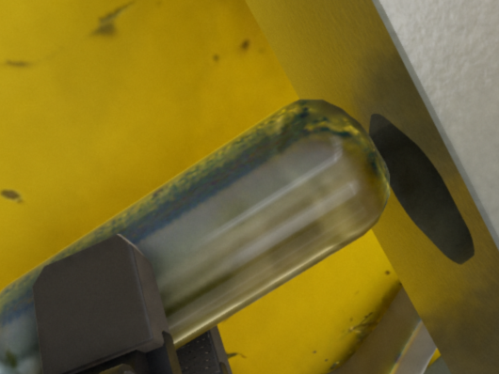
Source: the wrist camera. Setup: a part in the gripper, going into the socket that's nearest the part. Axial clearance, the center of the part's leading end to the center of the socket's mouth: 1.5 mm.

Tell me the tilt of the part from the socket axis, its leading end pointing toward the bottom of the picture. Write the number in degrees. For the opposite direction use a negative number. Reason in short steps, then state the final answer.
Leading end at (365, 145)
50 mm back along its center line: (138, 288)
If it were straight, that would be at (134, 280)
The difference has a component of 8.9 px toward the bottom of the picture
At about 5.22 px/mm, that's 8.9 / 5.22 = 1.7 mm
Its tail end leans asin(1.7 / 50) = 2° that way, so its leading end points toward the top of the picture
Answer: -2
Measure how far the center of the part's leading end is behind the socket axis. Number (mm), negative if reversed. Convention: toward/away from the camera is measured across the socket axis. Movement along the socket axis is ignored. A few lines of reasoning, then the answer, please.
Leading end at (365, 145), socket at (415, 189)
Gap along the axis ≈ 1.5 mm
Pushed straight in, it lands at (373, 140)
Its miss has a component of 10.0 px away from the viewer
Scale that way ≈ 1.51 px/mm
Offset = 10.0 / 1.51 = 6.6 mm
Answer: 6.6
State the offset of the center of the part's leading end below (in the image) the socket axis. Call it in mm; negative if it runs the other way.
-11.1
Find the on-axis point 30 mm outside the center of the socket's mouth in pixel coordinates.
(260, 278)
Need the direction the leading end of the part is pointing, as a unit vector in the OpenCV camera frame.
[0.84, -0.54, -0.09]
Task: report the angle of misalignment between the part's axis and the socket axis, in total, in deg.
2°
